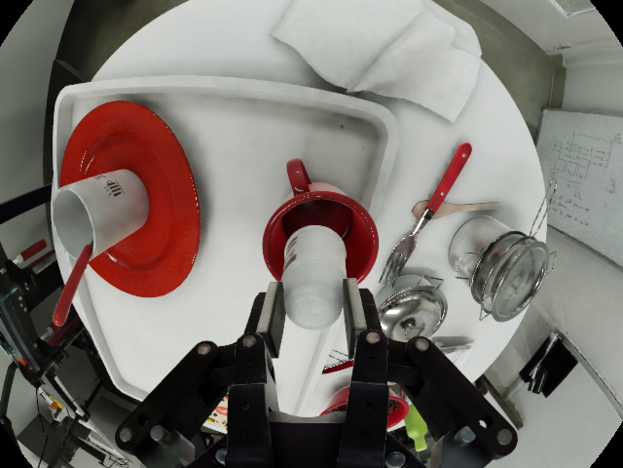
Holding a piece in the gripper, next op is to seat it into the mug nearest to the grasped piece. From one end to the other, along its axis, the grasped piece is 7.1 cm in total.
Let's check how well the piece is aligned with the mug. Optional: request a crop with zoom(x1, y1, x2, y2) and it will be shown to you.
zoom(170, 150, 410, 390)
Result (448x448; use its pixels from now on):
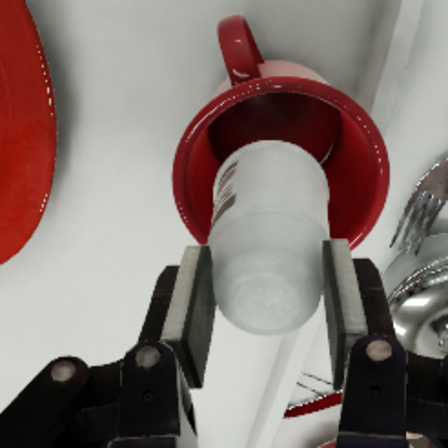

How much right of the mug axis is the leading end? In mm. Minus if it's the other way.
-4.8

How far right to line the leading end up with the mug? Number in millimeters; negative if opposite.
4.8

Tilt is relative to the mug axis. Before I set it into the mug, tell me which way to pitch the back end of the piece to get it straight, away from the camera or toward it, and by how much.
Away from the camera by 2°

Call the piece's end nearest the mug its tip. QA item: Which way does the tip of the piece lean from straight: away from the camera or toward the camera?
The tip leans 2° away from the camera.
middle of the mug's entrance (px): (282, 188)
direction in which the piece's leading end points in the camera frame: [0.03, -0.34, 0.94]
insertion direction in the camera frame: [0.01, -0.37, 0.93]
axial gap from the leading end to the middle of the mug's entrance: 6.6 mm
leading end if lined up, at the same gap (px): (283, 195)
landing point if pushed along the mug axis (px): (271, 187)
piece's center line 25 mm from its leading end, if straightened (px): (271, 226)
